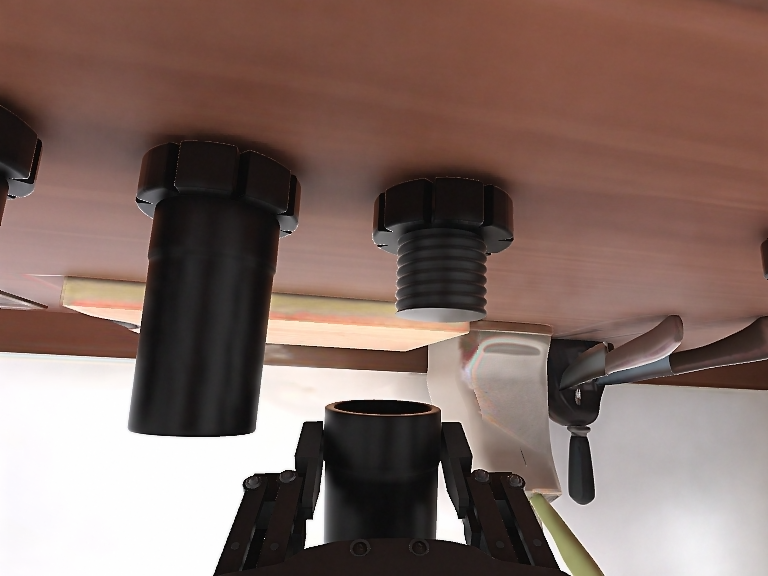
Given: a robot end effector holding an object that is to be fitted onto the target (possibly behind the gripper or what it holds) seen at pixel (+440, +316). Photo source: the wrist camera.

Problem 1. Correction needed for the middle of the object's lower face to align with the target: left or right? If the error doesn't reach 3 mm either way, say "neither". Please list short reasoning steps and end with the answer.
Leading end at (382, 406), target at (440, 316)
Gap along the axis ≈ 35.0 mm
Pushed straight on, it lands at (386, 313)
Its miss has a component of 53.4 px left
Scale that way ≈ 2.58 px/mm
Offset = 53.4 / 2.58 = 20.7 mm
Answer: right

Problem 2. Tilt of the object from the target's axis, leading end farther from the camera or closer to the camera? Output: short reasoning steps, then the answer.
Leading end at (382, 406)
30 mm back along its center line: (380, 490)
If it were straight, that would be at (379, 492)
The difference has a component of 1.9 px farther from the camera
At about 0.59 px/mm, that's 1.9 / 0.59 = 3.2 mm
Its tail end leans asin(3.2 / 30) = 6° that way, so its leading end points closer to the camera
Answer: closer
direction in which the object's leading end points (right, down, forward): [0.02, -0.99, 0.10]
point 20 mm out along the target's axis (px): (439, 368)
